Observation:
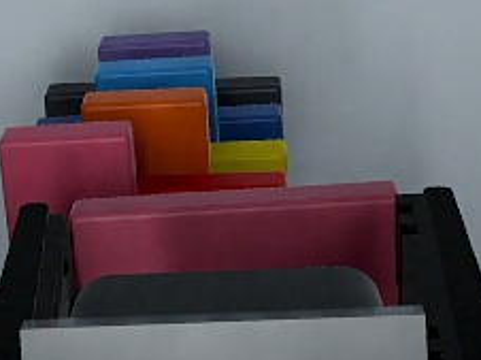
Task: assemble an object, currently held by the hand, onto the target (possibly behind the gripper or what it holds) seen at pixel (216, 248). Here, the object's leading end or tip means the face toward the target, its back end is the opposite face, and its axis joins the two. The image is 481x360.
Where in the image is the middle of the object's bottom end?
(238, 257)
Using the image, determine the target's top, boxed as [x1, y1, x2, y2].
[137, 185, 293, 308]
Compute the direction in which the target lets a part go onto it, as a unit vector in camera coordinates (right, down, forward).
[0.05, -0.26, 0.96]
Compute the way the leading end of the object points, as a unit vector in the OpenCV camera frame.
[0.04, -0.19, 0.98]
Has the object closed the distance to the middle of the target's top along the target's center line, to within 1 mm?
No
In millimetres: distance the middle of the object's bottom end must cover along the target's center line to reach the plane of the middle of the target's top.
26.8 mm
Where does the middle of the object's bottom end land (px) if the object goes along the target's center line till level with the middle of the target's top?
(239, 177)
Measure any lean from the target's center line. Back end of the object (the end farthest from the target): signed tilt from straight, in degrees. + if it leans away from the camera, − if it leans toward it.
-4°
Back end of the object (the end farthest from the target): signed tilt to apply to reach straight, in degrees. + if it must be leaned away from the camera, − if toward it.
4°
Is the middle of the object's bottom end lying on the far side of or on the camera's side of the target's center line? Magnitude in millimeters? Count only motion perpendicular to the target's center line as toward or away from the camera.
Camera's side, 11.8 mm
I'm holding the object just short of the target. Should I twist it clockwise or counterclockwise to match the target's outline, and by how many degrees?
Clockwise, 2 degrees.
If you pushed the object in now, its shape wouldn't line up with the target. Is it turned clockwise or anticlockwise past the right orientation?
It's turned anticlockwise past it.
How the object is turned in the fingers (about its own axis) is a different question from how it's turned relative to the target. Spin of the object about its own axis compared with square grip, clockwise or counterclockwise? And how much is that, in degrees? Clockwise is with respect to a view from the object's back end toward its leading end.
Counterclockwise, 1°
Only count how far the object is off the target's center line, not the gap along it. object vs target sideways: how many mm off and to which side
3.2 mm, right
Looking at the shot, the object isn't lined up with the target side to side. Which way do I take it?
Left
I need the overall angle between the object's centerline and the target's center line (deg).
4°
